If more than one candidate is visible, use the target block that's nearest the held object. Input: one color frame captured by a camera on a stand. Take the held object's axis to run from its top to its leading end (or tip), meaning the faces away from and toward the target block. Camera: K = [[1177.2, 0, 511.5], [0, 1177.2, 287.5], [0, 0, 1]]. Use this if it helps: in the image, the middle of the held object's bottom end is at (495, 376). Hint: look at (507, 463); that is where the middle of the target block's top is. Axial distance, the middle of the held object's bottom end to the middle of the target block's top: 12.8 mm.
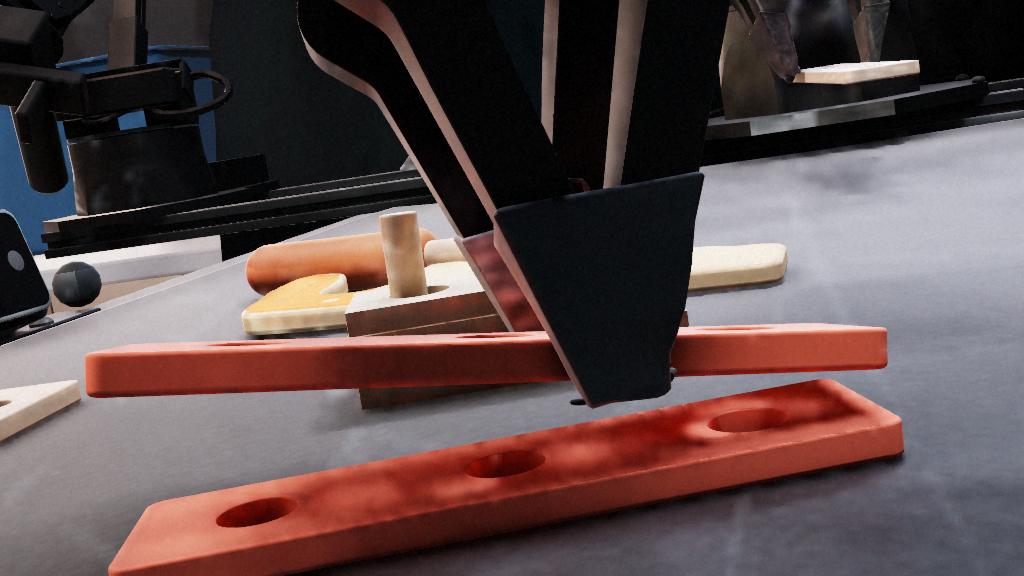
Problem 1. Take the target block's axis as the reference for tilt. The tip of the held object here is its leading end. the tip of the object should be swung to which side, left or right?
right
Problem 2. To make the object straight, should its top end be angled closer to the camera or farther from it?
It should be angled closer to the camera.
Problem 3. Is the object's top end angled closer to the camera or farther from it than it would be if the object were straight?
It's angled farther from the camera.
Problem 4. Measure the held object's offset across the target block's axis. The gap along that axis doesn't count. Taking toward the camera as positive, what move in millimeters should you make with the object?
1.7 mm
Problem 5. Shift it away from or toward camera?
Toward
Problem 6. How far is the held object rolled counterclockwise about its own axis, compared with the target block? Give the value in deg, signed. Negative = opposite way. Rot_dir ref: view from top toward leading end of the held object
0.6
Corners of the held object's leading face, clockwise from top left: (80, 399), (130, 381), (817, 357), (900, 370)
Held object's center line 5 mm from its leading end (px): (494, 341)
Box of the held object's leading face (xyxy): [80, 357, 900, 399]
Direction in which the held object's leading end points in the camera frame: [0.03, 1.00, 0.00]
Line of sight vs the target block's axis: 73.1 degrees
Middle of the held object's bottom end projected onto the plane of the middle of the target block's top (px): (509, 460)
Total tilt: 11.4 degrees
